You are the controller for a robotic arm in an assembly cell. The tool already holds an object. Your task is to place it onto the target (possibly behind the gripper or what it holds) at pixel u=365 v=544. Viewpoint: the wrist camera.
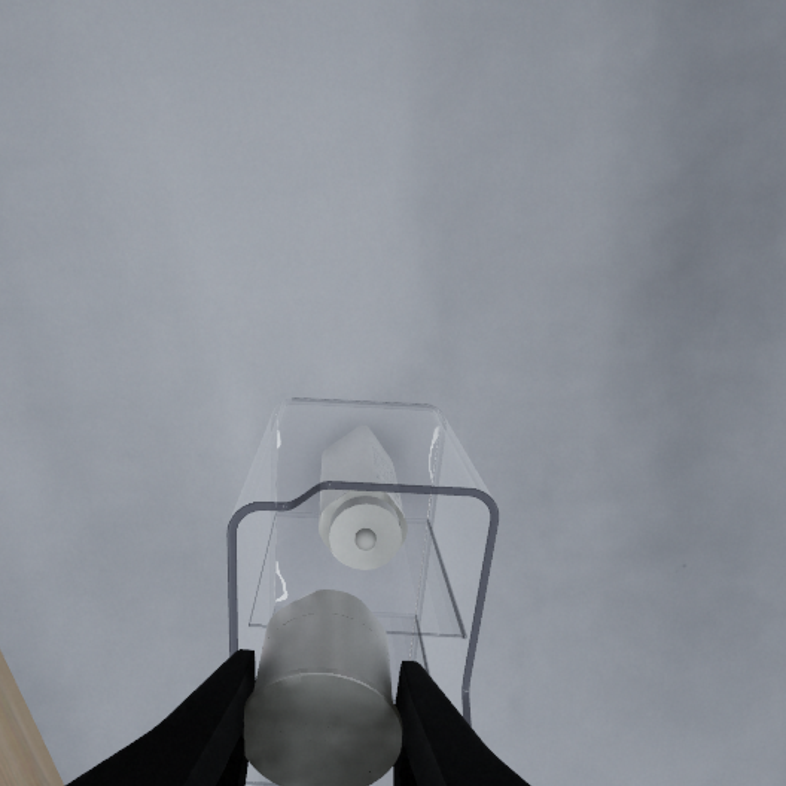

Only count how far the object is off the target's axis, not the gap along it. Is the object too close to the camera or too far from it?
Too close
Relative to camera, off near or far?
Near
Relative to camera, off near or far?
Near
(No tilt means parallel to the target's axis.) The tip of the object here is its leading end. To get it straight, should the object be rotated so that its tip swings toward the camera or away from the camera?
Away from the camera
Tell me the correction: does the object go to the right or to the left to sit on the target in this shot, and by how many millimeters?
To the right, 9 millimeters
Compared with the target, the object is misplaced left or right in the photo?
Left
